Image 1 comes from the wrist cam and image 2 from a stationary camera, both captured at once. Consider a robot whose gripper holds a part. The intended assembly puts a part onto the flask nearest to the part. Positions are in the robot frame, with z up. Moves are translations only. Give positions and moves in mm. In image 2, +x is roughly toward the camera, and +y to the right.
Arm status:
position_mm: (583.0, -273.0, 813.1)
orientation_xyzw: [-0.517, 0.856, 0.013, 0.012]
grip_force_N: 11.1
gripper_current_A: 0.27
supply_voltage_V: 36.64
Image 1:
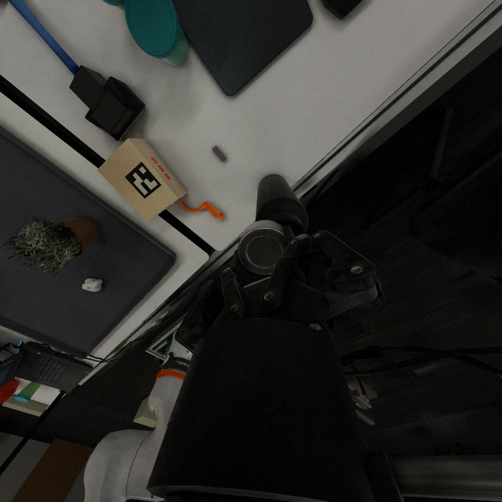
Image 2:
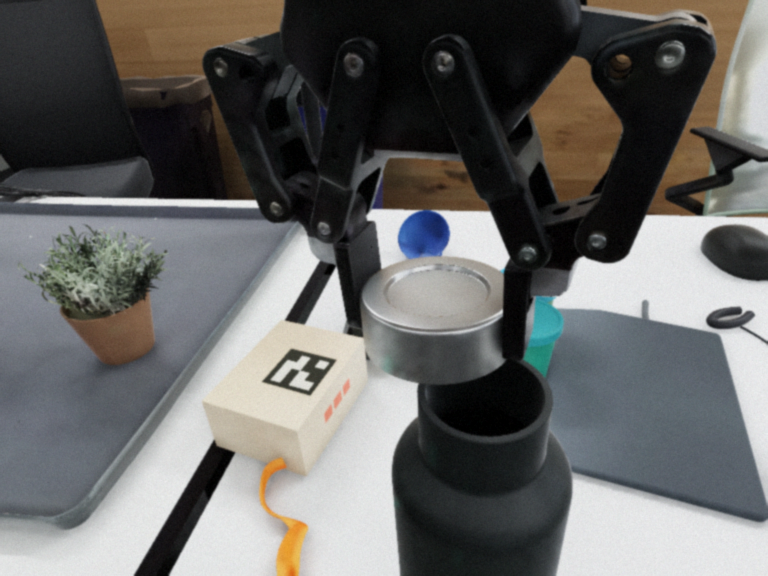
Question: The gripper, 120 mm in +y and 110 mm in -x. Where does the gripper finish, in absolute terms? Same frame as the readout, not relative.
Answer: (473.0, -153.0, 813.1)
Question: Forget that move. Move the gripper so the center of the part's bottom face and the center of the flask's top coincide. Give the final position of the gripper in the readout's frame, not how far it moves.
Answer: (601.4, -258.5, 802.0)
